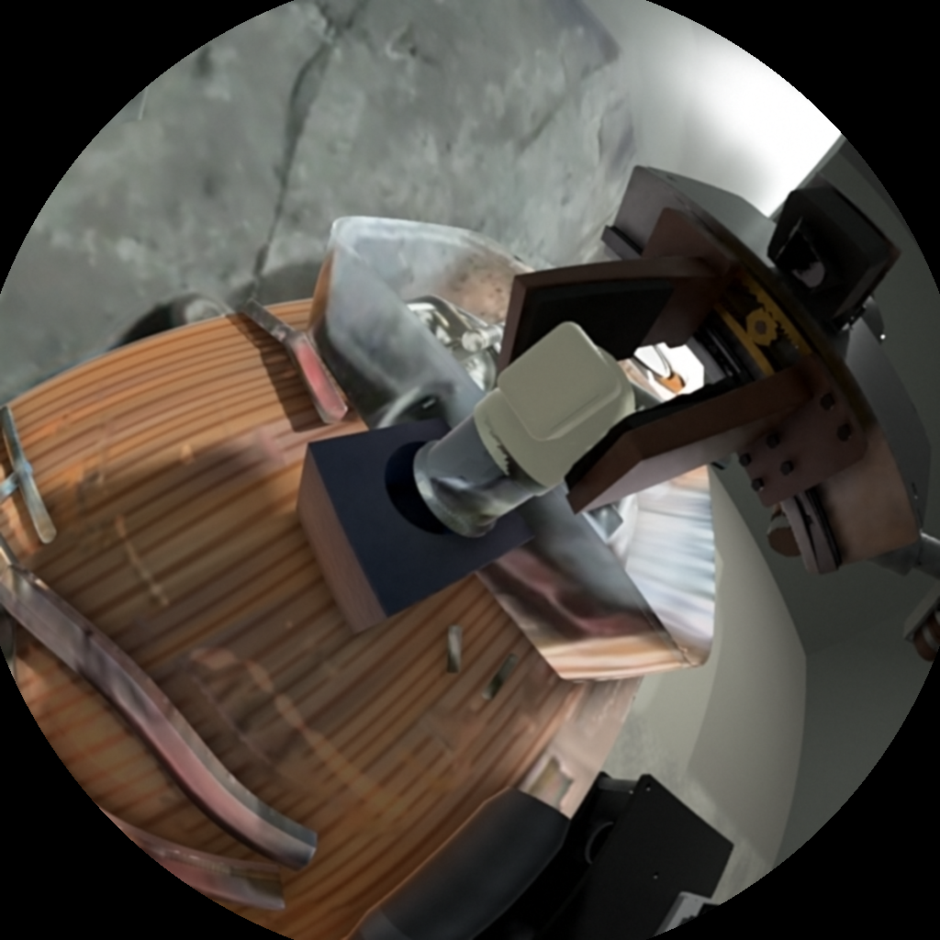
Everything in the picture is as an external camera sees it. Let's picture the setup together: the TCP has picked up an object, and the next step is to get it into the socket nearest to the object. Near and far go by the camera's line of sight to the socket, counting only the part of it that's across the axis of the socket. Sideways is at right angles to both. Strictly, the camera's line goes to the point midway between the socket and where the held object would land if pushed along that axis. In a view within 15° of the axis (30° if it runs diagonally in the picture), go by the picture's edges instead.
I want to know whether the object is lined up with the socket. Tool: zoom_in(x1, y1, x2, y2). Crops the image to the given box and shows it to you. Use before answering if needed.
zoom_in(320, 230, 690, 600)
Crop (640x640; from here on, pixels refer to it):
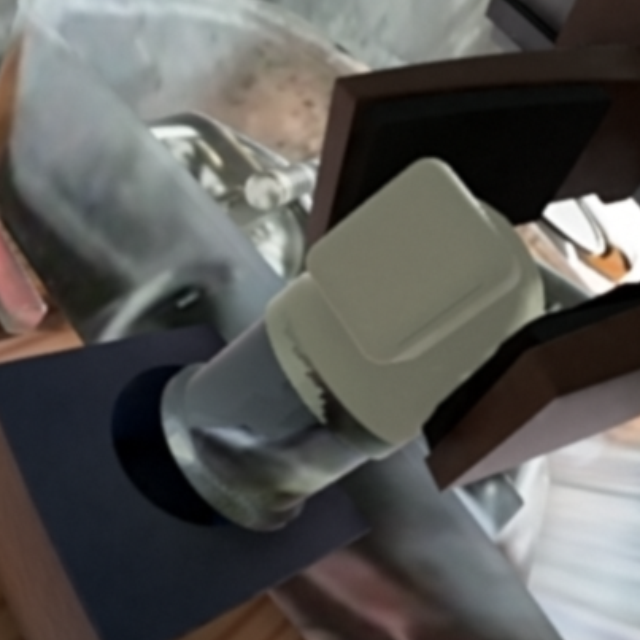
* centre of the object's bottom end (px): (233, 447)
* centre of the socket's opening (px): (199, 440)
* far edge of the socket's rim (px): (243, 393)
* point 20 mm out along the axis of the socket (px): (271, 356)
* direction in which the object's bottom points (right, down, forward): [-0.71, 0.53, 0.47]
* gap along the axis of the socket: 4.9 mm
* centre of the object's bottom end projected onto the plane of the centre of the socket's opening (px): (217, 464)
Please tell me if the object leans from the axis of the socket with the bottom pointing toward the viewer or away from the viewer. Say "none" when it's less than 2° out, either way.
toward
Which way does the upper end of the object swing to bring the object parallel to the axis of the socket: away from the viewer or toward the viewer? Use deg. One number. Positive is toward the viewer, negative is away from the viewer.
17
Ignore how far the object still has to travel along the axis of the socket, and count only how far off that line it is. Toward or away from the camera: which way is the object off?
Toward the camera
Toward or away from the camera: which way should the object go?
Away from the camera
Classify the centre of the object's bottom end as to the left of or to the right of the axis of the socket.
right
